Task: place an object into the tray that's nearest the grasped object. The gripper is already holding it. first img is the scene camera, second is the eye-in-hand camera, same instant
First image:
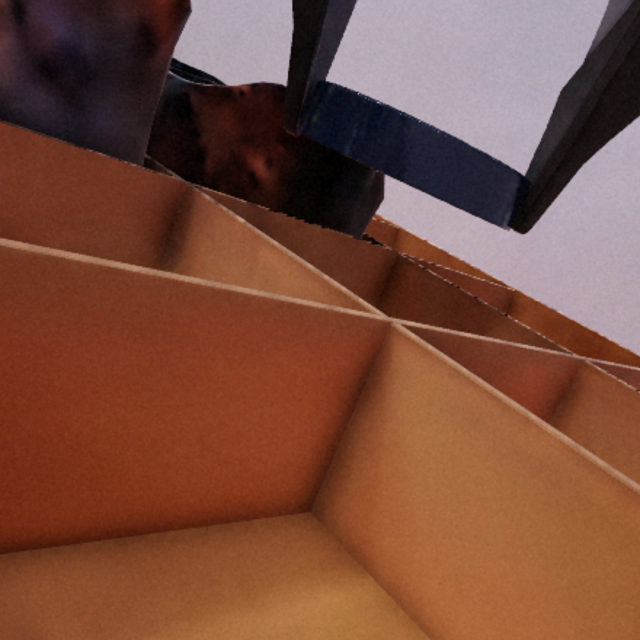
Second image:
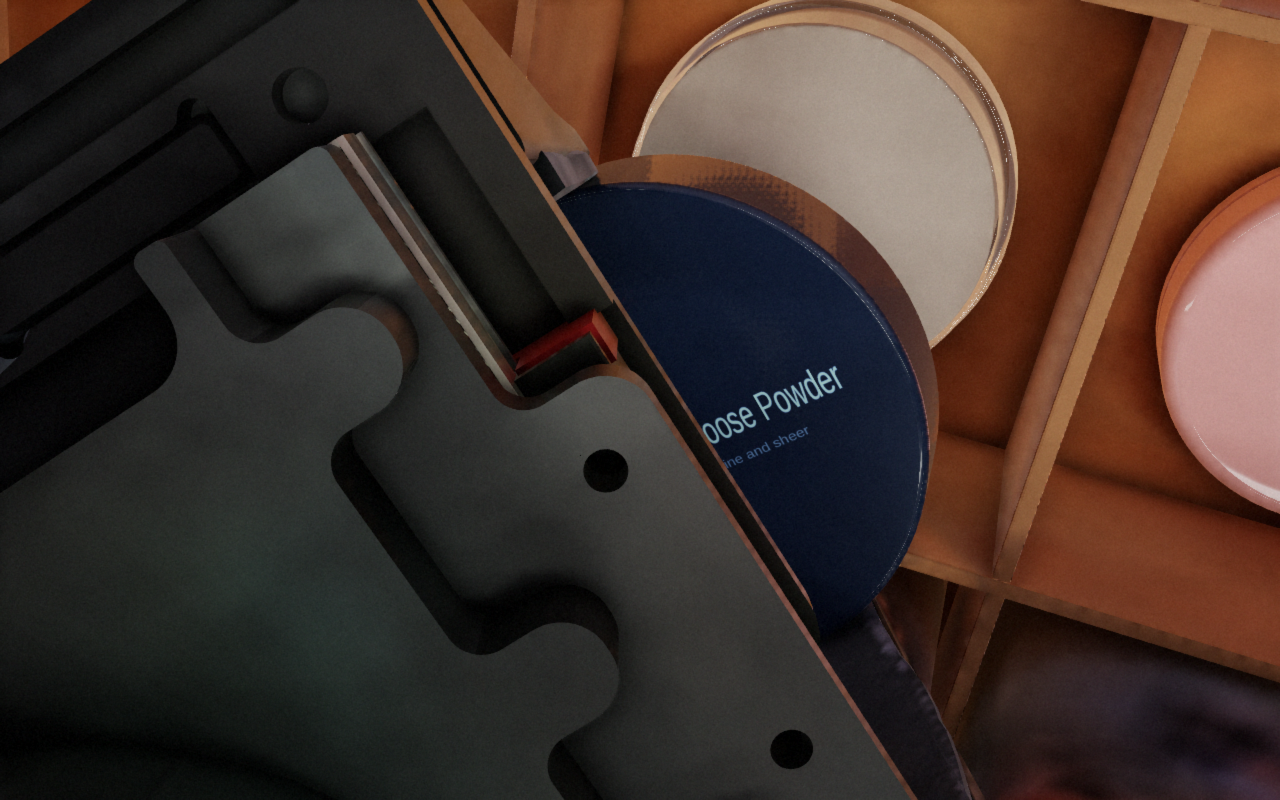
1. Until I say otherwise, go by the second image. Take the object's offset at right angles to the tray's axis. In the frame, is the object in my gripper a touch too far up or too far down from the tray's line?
down

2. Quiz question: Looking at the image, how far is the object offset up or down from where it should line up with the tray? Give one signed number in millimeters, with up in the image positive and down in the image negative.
-14 mm

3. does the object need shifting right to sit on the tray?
yes

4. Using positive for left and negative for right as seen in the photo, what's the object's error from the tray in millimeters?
+8 mm
